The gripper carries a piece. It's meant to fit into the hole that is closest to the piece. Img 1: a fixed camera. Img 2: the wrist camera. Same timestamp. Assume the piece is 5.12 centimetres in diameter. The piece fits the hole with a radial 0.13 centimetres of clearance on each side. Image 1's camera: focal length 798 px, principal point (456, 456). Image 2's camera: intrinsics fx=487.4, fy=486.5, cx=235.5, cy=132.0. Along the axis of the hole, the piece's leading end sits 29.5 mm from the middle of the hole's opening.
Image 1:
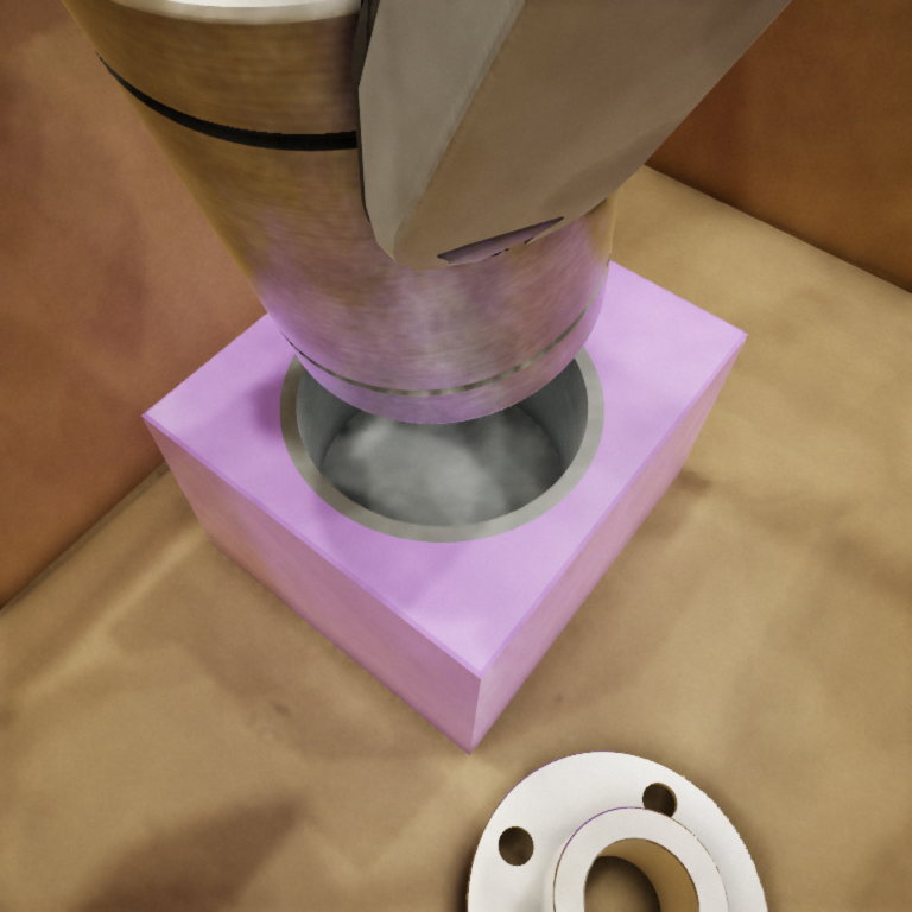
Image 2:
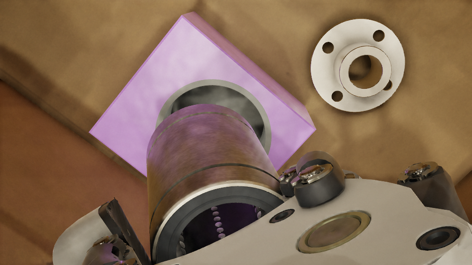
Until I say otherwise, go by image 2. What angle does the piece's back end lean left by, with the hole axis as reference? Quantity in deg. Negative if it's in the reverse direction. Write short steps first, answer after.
Leading end at (203, 156)
50 mm back along its center line: (220, 216)
If it were straight, that would be at (190, 200)
The difference has a component of 33.7 px right
At about 2.78 px/mm, that's 33.7 / 2.78 = 12.1 mm
Its back end leans asin(12.1 / 50) = 14° that way, so its leading end points left
=> -14

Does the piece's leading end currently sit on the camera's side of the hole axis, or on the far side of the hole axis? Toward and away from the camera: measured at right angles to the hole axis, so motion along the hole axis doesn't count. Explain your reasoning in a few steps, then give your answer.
Image 2: leading end at (203, 156), hole at (213, 136)
Image 1: leading end at (439, 272), hole at (442, 396)
Let g be the gap along the axis, d the offset away from image 2's camera, and s the offset to the right in image 2
s ≈ -2.0 mm
In image 2 it looks 9.6 mm out along the axis: 0.29 g + 0.96 d + 0.01 s = 9.6
In image 1 it looks 19.3 mm out along the axis: 0.59 g + 0.19 d - 0.78 s = 19.3
Solving: g = 29.7 mm, d = 1.0 mm
=> Far side

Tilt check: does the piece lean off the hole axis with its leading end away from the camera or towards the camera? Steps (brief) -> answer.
Leading end at (203, 156)
50 mm back along its center line: (220, 216)
If it were straight, that would be at (190, 200)
The difference has a component of 9.2 px away from the camera
At about 2.55 px/mm, that's 9.2 / 2.55 = 3.6 mm
Its back end leans asin(3.6 / 50) = 4° that way, so its leading end points towards the camera
=> Towards

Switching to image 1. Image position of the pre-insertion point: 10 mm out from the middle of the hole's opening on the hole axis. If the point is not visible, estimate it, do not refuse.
(442, 362)

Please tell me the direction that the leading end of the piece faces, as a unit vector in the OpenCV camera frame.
[0.11, 0.33, 0.94]

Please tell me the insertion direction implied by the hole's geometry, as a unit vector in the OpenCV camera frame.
[-0.02, 0.53, 0.85]

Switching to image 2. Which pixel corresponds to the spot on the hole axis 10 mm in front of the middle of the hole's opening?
(211, 142)

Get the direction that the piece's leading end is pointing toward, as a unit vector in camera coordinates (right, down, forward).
[-0.19, -0.40, 0.90]

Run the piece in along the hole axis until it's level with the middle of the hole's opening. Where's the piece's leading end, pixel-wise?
(208, 137)

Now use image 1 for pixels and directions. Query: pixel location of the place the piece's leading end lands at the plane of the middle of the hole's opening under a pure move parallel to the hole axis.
(439, 387)

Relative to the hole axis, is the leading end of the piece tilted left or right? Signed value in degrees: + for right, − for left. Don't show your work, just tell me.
7

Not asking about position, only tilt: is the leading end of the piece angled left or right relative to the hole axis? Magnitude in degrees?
Right, 7 degrees
